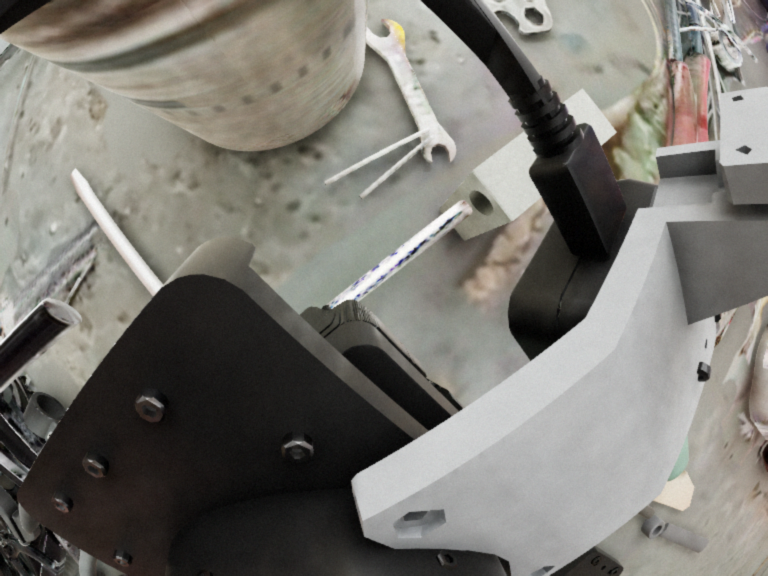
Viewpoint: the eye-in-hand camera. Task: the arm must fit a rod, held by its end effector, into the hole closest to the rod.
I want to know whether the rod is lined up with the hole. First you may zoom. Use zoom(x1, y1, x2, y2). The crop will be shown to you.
zoom(330, 130, 530, 330)
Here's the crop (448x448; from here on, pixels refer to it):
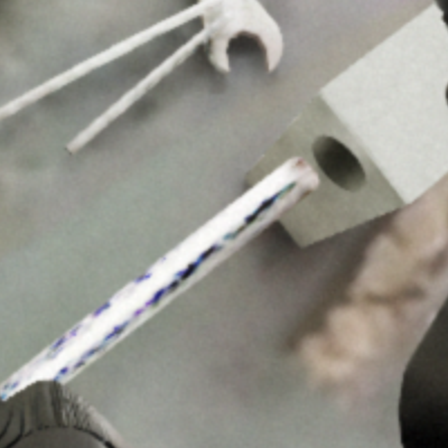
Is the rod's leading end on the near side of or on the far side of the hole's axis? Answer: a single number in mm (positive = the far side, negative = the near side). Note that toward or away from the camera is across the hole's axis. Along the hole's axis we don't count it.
0.8
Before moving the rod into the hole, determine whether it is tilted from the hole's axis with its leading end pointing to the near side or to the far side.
Near side
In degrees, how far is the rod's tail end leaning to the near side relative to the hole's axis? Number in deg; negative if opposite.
-6
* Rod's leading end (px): (307, 171)
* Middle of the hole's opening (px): (338, 164)
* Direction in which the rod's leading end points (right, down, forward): [0.79, -0.61, -0.12]
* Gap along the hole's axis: 4.7 mm
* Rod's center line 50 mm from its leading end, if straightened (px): (64, 366)
